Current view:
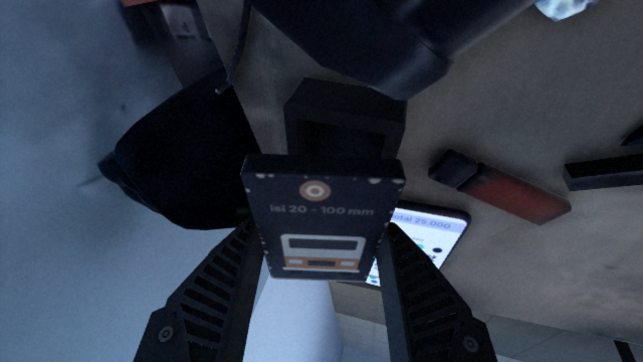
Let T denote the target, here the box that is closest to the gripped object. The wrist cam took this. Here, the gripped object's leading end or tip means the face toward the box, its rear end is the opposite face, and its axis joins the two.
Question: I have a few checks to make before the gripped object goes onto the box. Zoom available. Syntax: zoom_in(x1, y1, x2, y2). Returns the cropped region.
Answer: zoom_in(180, 0, 530, 350)
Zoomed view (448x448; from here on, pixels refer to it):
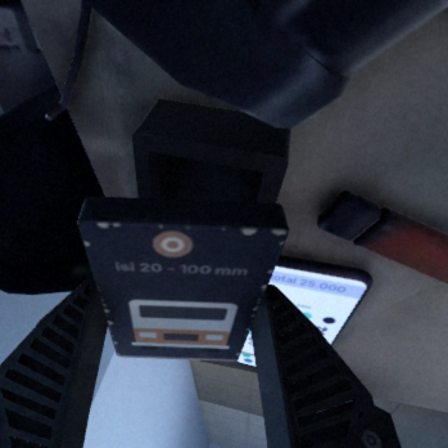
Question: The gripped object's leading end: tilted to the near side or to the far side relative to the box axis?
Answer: Far side
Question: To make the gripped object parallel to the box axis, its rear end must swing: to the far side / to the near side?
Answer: Far side
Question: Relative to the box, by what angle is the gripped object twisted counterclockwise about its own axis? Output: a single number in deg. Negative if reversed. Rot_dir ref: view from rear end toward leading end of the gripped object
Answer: 0
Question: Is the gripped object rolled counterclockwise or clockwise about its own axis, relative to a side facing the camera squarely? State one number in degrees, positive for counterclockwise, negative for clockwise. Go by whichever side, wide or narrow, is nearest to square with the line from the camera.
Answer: 0
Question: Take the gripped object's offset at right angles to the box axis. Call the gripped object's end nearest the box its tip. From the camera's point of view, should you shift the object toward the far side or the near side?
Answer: The far side
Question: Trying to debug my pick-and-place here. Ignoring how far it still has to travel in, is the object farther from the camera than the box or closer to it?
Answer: Closer
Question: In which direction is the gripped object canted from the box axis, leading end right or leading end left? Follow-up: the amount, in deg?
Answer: Left, 14 deg
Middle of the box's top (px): x=199, y=231
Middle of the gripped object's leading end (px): x=180, y=289
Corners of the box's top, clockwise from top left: x=130, y=129, x=291, y=157, x=245, y=299, x=145, y=274
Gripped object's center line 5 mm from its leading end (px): x=179, y=300
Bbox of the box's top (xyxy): [130, 129, 291, 299]
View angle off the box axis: 48 deg
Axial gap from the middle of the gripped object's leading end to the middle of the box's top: 34.8 mm
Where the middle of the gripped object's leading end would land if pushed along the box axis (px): x=200, y=227
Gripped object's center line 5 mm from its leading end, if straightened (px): x=176, y=300
